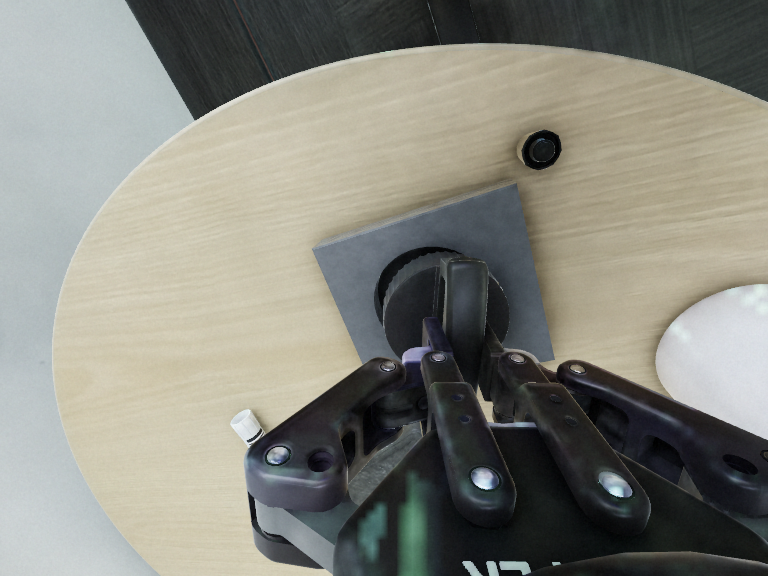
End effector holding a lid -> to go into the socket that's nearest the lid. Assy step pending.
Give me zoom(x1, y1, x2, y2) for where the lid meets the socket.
zoom(310, 200, 560, 450)
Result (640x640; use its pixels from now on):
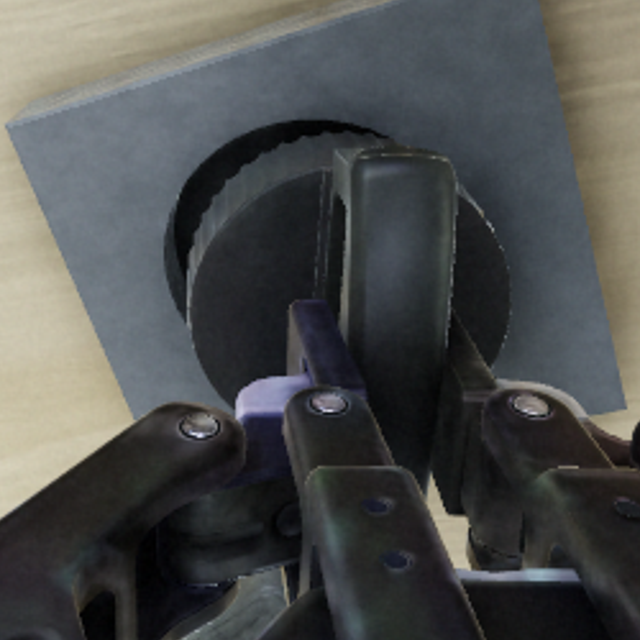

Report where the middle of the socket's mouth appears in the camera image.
(312, 265)

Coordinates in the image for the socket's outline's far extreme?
(304, 392)

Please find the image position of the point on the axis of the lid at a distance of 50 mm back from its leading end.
(373, 390)

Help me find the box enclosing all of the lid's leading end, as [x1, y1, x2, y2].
[187, 129, 484, 400]

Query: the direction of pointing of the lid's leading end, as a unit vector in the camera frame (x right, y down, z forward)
[0.01, -0.38, 0.93]

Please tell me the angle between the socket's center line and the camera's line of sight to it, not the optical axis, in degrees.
26°

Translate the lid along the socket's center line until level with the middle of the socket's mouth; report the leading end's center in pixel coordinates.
(335, 261)

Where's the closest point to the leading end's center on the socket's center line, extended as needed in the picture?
(311, 277)

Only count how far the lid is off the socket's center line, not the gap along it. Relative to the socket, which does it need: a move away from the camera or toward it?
away

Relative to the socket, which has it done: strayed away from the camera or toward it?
toward

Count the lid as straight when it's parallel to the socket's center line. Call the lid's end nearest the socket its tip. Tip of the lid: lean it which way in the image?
Right

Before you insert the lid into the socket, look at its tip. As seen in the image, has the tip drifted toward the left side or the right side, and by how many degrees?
The left side, 9 degrees

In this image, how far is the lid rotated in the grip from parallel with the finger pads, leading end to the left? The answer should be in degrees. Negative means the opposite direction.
0

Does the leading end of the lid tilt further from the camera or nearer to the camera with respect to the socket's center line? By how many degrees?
further, 2°

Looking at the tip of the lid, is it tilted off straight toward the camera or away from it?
Away

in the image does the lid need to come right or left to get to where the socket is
left
